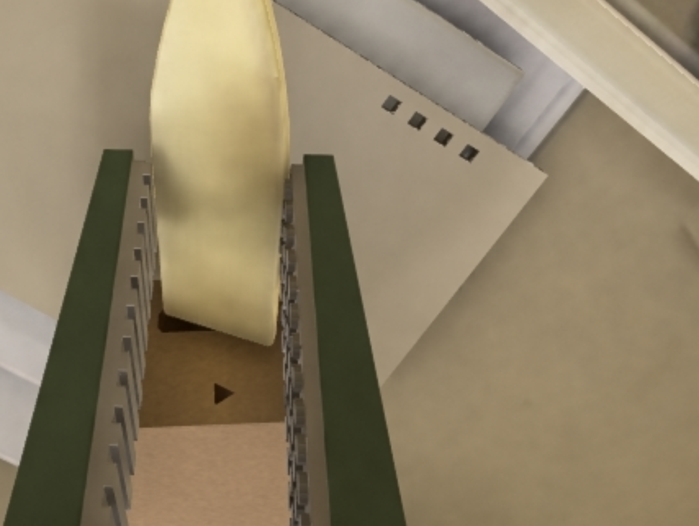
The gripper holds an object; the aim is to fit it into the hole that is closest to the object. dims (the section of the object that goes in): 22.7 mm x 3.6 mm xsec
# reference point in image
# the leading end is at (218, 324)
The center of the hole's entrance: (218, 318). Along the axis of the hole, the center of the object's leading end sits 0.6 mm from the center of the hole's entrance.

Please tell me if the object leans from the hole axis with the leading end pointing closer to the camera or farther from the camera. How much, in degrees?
4° farther
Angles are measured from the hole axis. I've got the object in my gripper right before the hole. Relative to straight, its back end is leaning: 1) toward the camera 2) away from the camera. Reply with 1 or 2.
1
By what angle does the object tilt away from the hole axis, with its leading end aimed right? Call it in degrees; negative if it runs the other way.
-1
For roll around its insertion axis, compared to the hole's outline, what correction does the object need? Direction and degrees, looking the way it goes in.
Counterclockwise 20°
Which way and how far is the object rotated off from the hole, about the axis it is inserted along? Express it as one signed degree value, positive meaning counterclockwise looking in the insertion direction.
-20°
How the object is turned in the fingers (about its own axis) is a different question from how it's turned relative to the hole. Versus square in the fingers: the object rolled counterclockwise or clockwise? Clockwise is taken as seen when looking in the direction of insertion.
clockwise
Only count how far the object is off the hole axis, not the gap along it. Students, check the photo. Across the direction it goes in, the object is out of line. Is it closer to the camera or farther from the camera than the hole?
Closer
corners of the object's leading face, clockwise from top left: (168, 300), (276, 332), (272, 349), (162, 316)
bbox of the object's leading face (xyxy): [162, 300, 276, 349]
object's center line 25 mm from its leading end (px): (219, 245)
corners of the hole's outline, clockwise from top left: (158, 309), (277, 305), (280, 328), (157, 332)
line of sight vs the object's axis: 31°
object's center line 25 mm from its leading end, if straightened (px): (216, 237)
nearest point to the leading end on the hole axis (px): (218, 317)
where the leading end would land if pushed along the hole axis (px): (219, 326)
